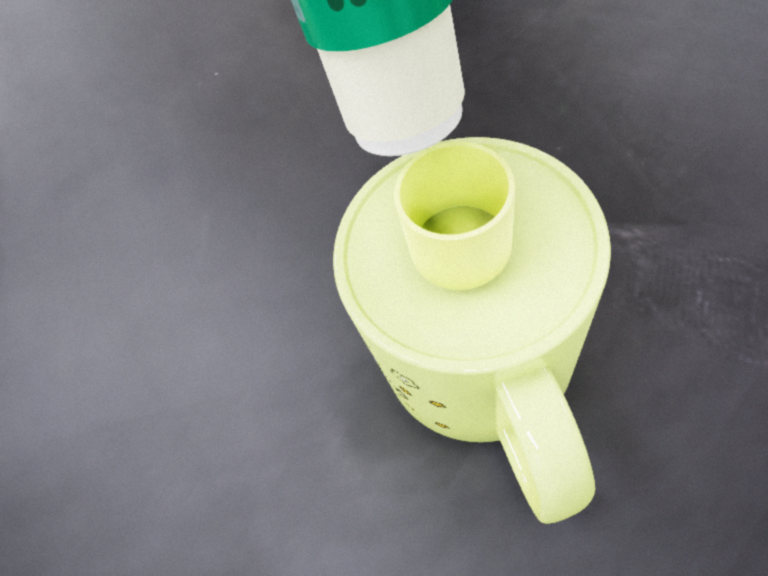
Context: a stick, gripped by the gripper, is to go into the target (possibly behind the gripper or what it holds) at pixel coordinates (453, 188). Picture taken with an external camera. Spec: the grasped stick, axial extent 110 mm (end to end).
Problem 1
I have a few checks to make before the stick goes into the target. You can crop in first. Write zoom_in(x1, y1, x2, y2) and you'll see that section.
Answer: zoom_in(290, 0, 670, 380)
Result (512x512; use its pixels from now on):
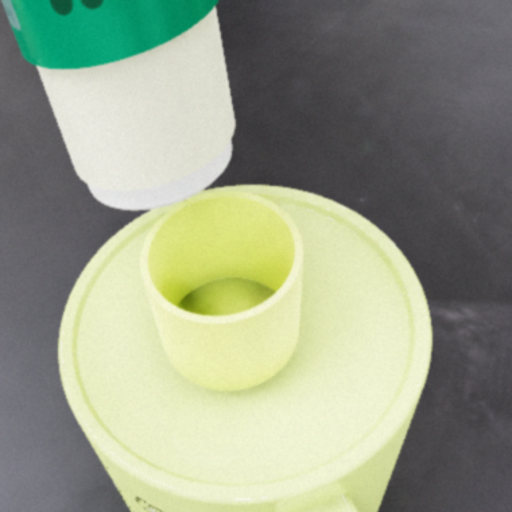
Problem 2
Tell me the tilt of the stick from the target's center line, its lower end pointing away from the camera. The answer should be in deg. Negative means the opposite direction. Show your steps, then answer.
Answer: Lower end at (159, 166)
20 mm back along its center line: (128, 49)
If it were straight, that would be at (139, 66)
The difference has a component of 22.7 px farther from the camera
At about 4.59 px/mm, that's 22.7 / 4.59 = 4.9 mm
Its tail end leans asin(4.9 / 20) = 14° that way, so its lower end points closer to the camera
Answer: -14
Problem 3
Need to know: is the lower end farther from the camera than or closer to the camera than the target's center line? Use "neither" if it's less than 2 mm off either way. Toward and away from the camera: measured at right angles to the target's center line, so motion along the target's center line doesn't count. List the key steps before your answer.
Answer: Lower end at (159, 166), target at (219, 253)
Gap along the axis ≈ 20.1 mm
Pushed straight in, it lands at (174, 241)
Its miss has a component of 20.2 px farther from the camera
Scale that way ≈ 4.18 px/mm
Offset = 20.2 / 4.18 = 4.8 mm
Answer: Farther
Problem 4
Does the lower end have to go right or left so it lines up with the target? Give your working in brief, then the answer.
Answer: Lower end at (159, 166), target at (219, 253)
Gap along the axis ≈ 20.1 mm
Pushed straight in, it lands at (174, 241)
Its miss has a component of 42.4 px left
Scale that way ≈ 5.27 px/mm
Offset = 42.4 / 5.27 = 8.0 mm
Answer: Right
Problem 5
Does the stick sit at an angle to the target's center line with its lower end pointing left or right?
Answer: Right
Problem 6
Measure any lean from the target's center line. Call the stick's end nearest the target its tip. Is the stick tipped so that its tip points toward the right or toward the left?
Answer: Its tip points toward the right.
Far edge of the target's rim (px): (209, 198)
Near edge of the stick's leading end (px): (163, 209)
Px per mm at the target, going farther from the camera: 4.3
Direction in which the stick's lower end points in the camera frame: [0.27, 0.64, 0.72]
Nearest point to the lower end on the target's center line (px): (210, 178)
